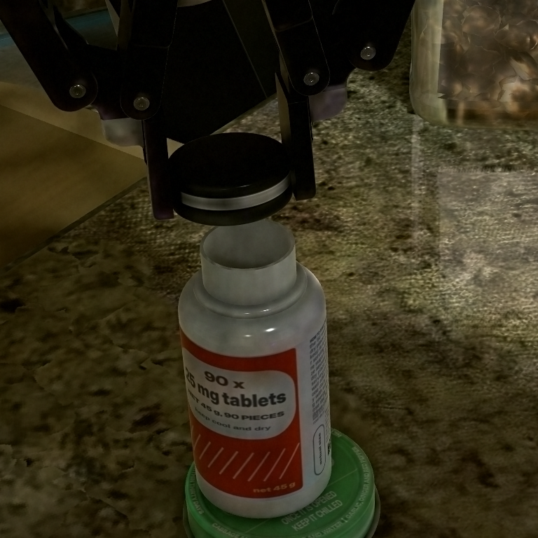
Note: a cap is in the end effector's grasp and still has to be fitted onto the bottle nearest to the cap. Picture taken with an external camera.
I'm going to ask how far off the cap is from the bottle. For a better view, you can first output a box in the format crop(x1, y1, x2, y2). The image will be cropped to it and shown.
crop(130, 140, 350, 360)
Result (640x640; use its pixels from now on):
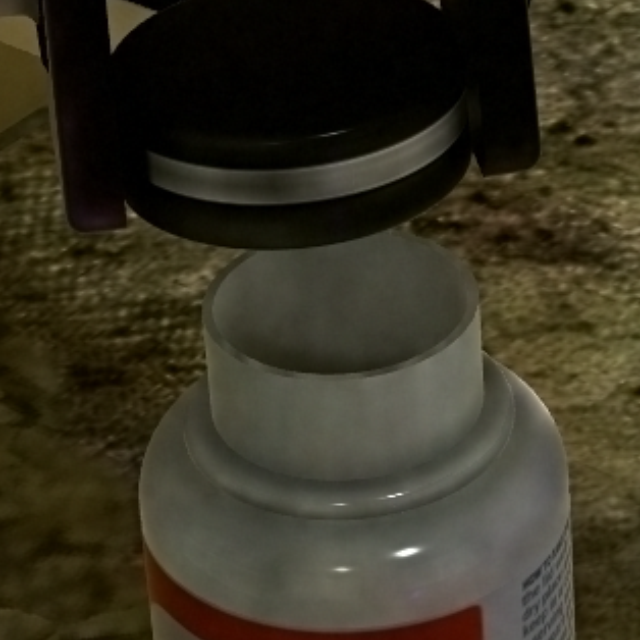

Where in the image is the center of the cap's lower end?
(294, 165)

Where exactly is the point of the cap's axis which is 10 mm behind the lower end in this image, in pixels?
(287, 85)

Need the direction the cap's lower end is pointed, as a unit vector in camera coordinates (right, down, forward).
[0.07, 0.86, 0.51]

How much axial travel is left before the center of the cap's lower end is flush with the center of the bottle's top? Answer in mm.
17 mm

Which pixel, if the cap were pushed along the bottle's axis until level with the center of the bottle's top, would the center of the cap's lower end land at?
(305, 292)

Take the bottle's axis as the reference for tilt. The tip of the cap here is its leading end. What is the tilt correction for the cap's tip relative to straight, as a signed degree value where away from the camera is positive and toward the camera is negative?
+4°

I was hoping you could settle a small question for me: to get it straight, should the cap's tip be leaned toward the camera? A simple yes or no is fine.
No

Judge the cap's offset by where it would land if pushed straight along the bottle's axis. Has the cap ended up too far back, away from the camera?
Yes

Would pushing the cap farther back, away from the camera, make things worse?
Yes

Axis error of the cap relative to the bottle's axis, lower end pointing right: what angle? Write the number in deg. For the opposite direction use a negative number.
1

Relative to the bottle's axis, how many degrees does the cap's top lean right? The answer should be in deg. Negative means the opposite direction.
-1
